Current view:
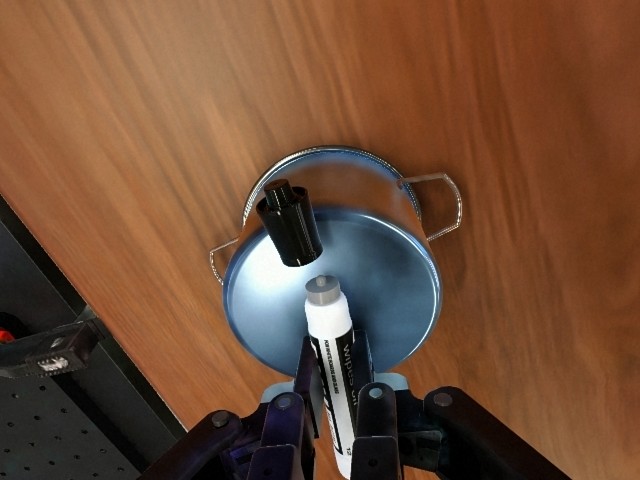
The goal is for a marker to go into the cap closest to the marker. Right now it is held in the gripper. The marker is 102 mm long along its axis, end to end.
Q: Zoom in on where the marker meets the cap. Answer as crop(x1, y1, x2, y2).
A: crop(240, 190, 450, 400)
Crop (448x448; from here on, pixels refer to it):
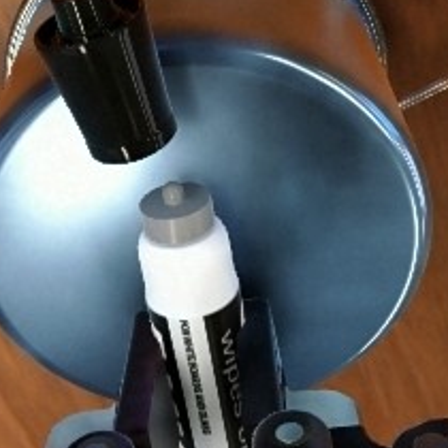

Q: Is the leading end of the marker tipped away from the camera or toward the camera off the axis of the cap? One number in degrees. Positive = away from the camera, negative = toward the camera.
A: 4

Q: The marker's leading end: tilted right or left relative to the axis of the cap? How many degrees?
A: Right, 8°

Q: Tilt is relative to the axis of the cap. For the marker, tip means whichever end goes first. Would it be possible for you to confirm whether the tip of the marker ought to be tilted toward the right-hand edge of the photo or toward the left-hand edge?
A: It ought to be tilted toward the left-hand edge.

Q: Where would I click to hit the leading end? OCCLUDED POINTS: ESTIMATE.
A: (171, 181)

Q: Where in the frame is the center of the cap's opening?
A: (133, 138)

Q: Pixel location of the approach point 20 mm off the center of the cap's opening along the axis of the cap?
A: (169, 230)

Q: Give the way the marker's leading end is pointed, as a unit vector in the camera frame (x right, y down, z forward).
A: [-0.17, -0.90, -0.40]

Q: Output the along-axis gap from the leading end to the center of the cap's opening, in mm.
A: 11.7 mm

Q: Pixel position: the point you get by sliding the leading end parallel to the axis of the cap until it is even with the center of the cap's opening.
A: (150, 126)
